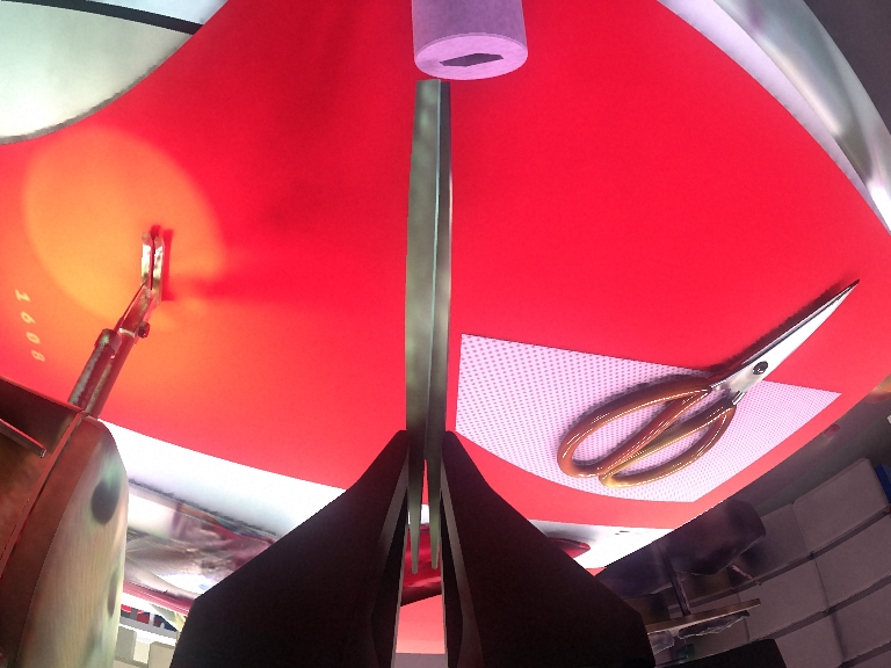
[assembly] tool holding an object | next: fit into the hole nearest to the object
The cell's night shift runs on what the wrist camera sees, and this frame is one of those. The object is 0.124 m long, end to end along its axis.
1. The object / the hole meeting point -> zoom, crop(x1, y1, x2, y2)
crop(300, 0, 580, 280)
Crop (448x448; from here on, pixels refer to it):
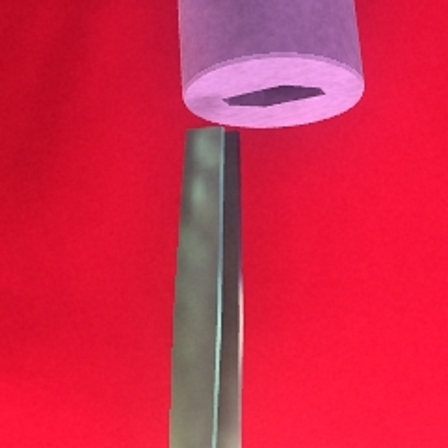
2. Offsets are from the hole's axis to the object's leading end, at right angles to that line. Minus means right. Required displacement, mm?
-7.9 mm
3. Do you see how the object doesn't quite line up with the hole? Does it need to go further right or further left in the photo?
It needs to go further right.
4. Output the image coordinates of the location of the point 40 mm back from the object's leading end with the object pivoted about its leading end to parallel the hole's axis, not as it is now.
(231, 441)
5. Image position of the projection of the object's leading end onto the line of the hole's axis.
(276, 126)
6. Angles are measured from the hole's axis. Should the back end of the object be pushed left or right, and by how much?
Right, 5°
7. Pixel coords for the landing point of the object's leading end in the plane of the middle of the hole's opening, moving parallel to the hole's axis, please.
(211, 97)
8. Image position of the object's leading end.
(212, 128)
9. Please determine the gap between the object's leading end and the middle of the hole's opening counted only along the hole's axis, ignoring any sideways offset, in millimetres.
4.4 mm
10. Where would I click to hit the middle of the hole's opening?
(273, 96)
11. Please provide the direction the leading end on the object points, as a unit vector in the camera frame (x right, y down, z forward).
[0.03, -0.96, -0.29]
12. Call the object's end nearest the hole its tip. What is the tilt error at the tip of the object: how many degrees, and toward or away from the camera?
7° toward the camera
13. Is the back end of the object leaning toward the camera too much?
No
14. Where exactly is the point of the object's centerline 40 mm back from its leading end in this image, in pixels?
(204, 438)
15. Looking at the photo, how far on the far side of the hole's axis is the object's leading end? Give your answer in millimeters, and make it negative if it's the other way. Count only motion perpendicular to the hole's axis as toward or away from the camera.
-0.7
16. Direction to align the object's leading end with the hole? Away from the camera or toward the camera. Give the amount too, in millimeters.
away, 0.7 mm
